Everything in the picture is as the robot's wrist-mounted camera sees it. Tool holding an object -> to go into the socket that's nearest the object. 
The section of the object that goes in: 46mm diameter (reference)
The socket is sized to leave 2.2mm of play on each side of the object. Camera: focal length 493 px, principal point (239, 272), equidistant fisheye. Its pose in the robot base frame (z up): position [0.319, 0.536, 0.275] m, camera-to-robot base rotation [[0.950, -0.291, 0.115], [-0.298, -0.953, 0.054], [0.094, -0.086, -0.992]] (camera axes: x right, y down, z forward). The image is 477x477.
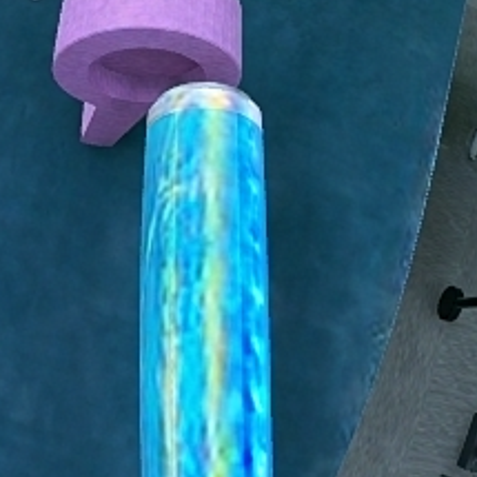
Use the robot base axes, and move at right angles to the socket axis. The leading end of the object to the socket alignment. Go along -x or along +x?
-x
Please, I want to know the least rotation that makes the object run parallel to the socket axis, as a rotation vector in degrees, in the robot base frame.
[8, -2, 0]
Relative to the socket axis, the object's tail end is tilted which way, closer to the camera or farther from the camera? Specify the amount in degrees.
Closer, 8 degrees
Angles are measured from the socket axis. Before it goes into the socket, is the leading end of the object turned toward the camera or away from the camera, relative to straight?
away
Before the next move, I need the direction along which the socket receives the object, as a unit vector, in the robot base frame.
[0.30, 0.95, 0.00]
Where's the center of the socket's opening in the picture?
(146, 77)
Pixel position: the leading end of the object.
(204, 109)
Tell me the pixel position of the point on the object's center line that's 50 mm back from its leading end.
(203, 224)
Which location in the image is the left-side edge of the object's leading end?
(153, 107)
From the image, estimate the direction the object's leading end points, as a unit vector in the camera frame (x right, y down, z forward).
[-0.02, -0.97, 0.22]
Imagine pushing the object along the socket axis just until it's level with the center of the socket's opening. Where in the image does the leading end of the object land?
(205, 77)
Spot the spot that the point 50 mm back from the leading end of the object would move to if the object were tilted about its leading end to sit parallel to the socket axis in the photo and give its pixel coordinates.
(202, 229)
